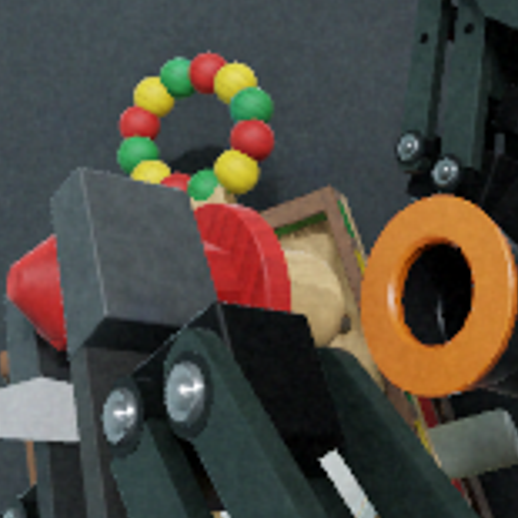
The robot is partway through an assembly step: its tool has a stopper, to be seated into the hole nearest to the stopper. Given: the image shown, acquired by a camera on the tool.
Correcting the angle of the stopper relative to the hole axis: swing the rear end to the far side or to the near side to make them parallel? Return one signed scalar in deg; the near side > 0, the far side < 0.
-5
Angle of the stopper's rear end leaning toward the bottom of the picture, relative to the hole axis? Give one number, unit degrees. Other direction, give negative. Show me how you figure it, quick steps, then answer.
Leading end at [311, 304]
30 mm back along its center line: [127, 291]
If it were straight, that would be at [125, 249]
The difference has a component of 38.6 px toward the bottom of the picture
At about 8.33 px/mm, that's 38.6 / 8.33 = 4.6 mm
Its rear end leans asin(4.6 / 30) = 9° that way, so its leading end points toward the top of the picture
Final answer: 9
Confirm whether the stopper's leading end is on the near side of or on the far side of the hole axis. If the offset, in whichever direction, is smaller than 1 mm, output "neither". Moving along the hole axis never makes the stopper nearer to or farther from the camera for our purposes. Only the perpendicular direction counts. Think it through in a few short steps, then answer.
Leading end at [311, 304], hole at [428, 292]
Gap along the axis ≈ 15.0 mm
Pushed straight in, it lands at [392, 329]
Its miss has a component of 27.0 px to the far side
Scale that way ≈ 5.24 px/mm
Offset = 27.0 / 5.24 = 5.2 mm
Final answer: far side
